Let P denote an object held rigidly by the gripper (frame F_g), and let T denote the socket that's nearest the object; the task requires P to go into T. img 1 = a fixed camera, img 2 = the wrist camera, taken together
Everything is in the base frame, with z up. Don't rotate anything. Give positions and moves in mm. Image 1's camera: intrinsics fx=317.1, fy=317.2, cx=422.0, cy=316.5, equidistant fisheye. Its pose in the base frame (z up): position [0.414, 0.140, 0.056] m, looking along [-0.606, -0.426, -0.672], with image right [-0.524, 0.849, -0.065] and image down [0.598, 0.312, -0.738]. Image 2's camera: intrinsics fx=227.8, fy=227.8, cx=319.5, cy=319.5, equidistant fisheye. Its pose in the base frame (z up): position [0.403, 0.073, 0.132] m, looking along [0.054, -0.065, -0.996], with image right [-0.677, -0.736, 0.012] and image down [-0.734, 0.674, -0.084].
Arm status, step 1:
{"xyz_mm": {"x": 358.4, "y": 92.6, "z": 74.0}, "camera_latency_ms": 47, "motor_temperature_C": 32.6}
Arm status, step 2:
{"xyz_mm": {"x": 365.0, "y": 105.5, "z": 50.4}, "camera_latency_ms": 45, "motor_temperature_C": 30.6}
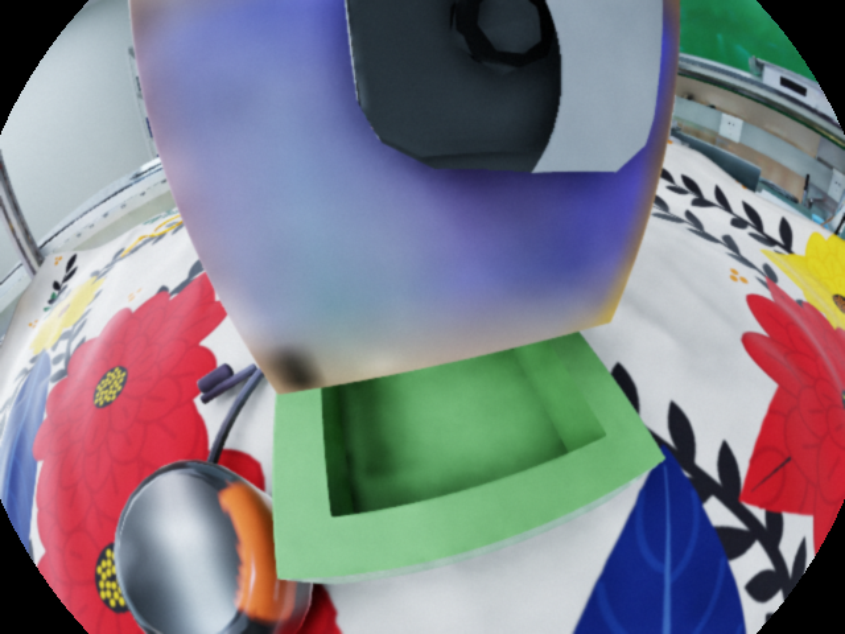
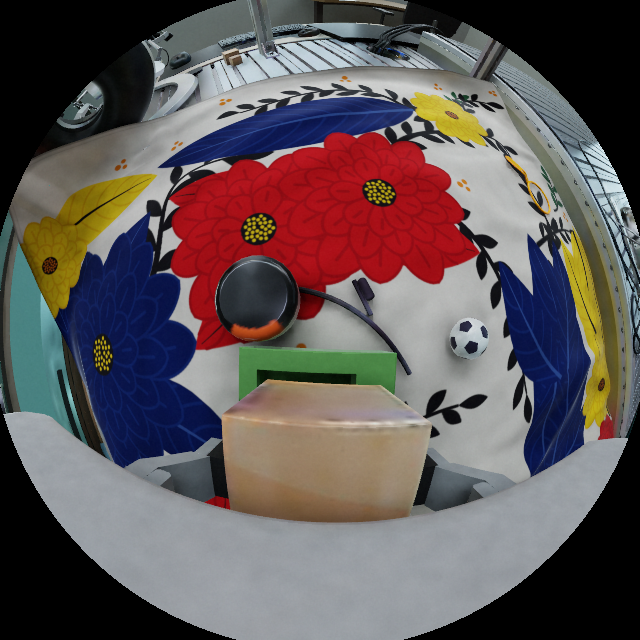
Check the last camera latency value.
45 ms
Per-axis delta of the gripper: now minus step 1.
{"x": 6.6, "y": 12.9, "z": -23.6}
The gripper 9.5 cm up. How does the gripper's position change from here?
{"x": 0.0, "y": 0.0, "z": 95.0}
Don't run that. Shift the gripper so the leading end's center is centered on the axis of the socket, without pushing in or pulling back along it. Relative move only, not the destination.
{"x": 6.4, "y": 7.7, "z": 0.0}
